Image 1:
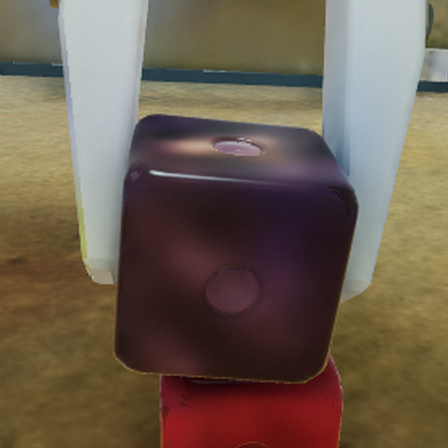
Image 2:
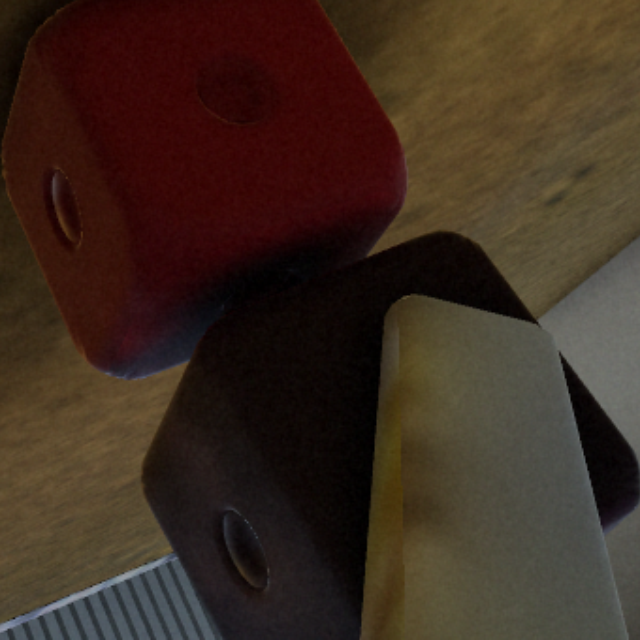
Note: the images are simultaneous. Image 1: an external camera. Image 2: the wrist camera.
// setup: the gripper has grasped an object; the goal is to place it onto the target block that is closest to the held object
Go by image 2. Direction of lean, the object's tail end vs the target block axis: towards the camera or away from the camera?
towards
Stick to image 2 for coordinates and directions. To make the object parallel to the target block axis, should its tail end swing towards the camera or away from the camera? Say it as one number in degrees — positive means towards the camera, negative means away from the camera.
-3
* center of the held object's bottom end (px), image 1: (214, 328)
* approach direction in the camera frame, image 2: [-0.46, -0.79, 0.39]
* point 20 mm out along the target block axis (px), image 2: (346, 459)
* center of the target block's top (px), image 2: (260, 293)
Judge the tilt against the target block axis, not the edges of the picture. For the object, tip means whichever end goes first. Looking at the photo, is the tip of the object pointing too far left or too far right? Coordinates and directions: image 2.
It's pointing too far left.
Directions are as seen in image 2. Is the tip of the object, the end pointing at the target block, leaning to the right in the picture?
No
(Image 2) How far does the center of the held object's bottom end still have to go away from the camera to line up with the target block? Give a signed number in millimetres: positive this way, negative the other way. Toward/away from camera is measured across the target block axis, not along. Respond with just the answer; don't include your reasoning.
-7.5
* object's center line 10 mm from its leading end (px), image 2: (338, 417)
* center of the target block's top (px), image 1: (244, 339)
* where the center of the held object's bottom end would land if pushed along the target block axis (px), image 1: (213, 349)
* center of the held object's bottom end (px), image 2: (291, 343)
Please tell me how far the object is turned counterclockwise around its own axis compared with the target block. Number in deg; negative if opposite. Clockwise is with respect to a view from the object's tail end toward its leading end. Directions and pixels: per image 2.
-1
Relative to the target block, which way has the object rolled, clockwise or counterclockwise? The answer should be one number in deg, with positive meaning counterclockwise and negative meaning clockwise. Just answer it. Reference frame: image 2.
-1
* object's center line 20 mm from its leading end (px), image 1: (226, 231)
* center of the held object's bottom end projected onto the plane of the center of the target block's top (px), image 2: (273, 308)
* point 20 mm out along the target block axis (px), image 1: (248, 244)
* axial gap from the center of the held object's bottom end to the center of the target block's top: 4.6 mm
